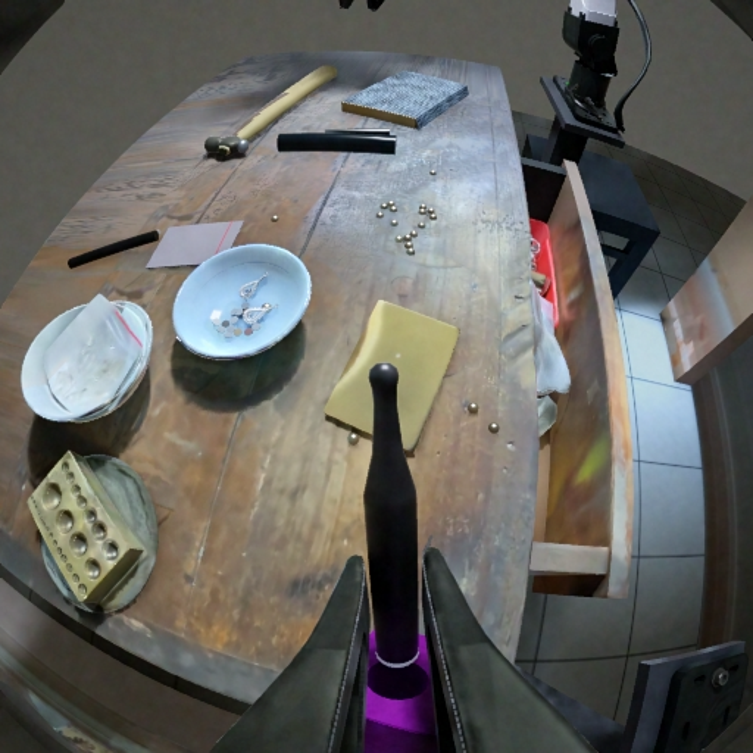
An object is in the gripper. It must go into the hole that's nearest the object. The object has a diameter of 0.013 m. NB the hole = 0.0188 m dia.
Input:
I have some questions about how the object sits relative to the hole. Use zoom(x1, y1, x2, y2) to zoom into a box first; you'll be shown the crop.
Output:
zoom(260, 523, 490, 753)
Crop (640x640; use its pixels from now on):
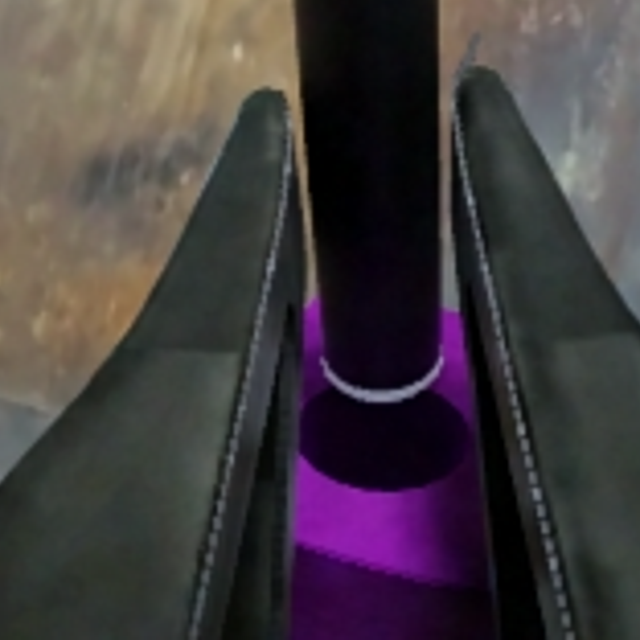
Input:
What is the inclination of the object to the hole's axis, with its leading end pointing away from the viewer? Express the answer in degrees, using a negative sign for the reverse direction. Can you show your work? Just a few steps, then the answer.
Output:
If it were straight, the object would be seen about 49° from end-on
It's seen about 40° from end-on
Its back end leans 49 - 40 = 9° toward the viewer, so its leading end points away from the viewer
Answer: 9
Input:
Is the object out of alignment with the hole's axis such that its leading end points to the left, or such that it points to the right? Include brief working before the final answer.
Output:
Leading end at (383, 369)
30 mm back along its center line: (374, 173)
If it were straight, that would be at (407, 149)
The difference has a component of 29.6 px to the left
At about 10.33 px/mm, that's 29.6 / 10.33 = 2.9 mm
Its back end leans asin(2.9 / 30) = 6° that way, so its leading end points to the right
Answer: Right
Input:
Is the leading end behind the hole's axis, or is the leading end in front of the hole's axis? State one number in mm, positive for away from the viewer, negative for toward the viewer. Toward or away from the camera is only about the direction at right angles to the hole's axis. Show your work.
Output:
Leading end at (383, 369), hole at (381, 432)
Gap along the axis ≈ 4.7 mm
Pushed straight in, it lands at (379, 398)
Its miss has a component of 34.0 px away from the viewer
Scale that way ≈ 5.79 px/mm
Offset = 34.0 / 5.79 = 5.9 mm
Answer: 5.9
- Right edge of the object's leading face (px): (438, 370)
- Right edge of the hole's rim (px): (470, 438)
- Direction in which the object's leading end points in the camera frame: [0.06, 0.99, 0.14]
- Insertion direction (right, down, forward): [-0.06, 1.00, 0.01]
